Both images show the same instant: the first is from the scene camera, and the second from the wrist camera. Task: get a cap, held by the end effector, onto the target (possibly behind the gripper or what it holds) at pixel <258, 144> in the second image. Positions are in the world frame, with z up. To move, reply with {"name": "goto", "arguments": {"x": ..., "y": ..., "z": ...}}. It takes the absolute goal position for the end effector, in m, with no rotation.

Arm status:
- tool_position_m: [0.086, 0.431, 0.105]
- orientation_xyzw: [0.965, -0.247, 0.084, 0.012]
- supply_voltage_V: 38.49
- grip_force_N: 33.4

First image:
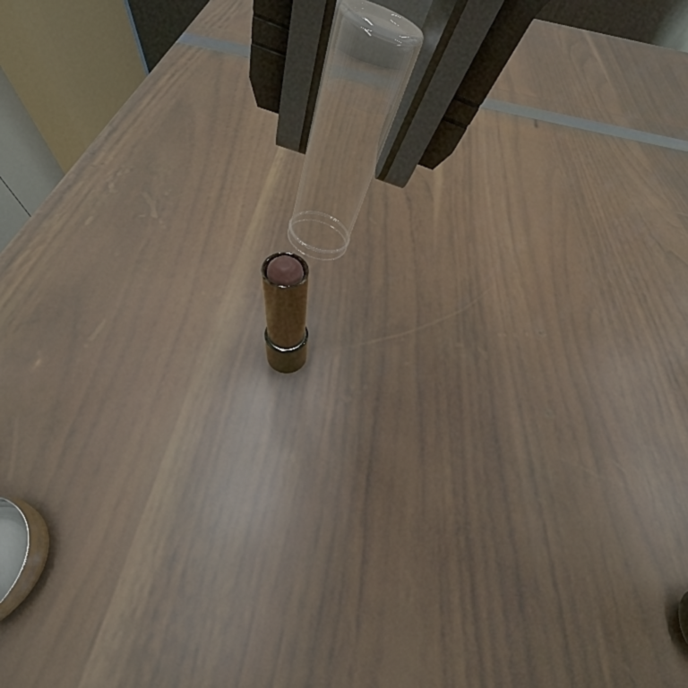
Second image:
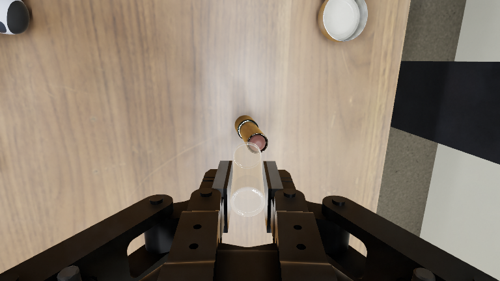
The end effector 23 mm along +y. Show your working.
Now at [0.086, 0.431, 0.105]
Move by [0.000, 0.023, 0.000]
x: 0.086 + 0.000 = 0.086
y: 0.431 + 0.023 = 0.454
z: 0.105 + 0.000 = 0.105
Answer: {"name": "goto", "arguments": {"x": 0.086, "y": 0.454, "z": 0.105}}

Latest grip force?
33.4 N
